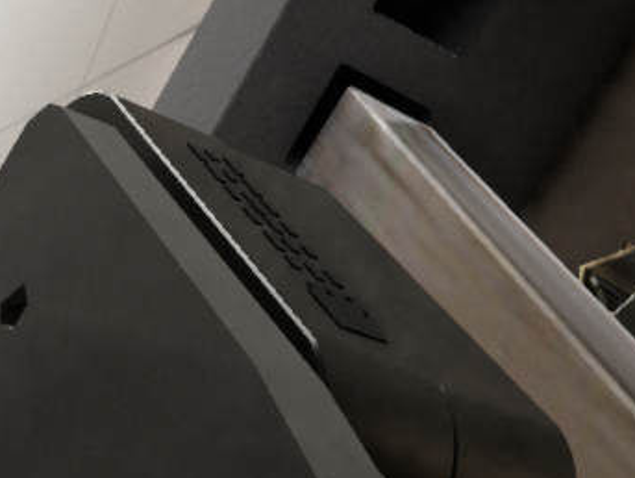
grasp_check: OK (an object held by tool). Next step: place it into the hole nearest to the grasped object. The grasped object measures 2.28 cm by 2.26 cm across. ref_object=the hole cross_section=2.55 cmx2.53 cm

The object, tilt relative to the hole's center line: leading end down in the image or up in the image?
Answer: Up
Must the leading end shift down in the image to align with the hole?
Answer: No
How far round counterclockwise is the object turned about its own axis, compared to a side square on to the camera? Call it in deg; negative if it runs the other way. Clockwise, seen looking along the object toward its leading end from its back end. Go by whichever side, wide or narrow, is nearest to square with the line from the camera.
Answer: 21
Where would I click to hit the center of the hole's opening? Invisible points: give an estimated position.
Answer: (358, 136)
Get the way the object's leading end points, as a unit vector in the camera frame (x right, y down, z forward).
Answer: [-0.14, -0.32, 0.94]
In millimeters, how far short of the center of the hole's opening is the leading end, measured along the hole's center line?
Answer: 7.5 mm
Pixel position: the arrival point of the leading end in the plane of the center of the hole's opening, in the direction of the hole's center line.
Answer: (353, 141)
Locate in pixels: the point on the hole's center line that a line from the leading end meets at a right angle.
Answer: (370, 146)
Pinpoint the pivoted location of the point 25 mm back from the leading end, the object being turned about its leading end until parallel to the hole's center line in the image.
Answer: (406, 189)
